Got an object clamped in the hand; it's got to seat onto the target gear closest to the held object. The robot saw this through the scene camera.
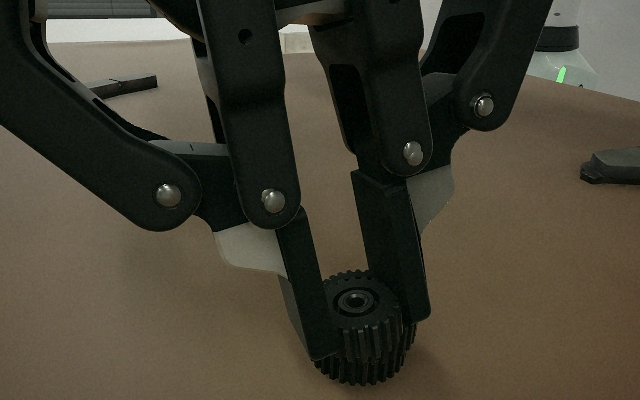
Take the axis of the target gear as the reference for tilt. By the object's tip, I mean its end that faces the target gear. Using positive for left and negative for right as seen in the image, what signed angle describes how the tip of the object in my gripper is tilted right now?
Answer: -10°
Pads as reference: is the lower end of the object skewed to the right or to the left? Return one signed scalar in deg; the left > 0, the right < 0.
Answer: 2
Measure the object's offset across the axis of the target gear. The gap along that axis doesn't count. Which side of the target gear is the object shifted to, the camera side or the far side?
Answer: The camera side, 20.0 mm.
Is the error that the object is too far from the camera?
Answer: No
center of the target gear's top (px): (365, 298)
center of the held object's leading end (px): (360, 330)
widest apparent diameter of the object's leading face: 85 px
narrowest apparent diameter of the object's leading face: 58 px
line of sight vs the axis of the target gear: 52°
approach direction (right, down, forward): [-0.02, 0.90, 0.44]
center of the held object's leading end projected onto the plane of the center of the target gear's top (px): (358, 345)
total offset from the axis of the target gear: 20.0 mm
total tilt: 10°
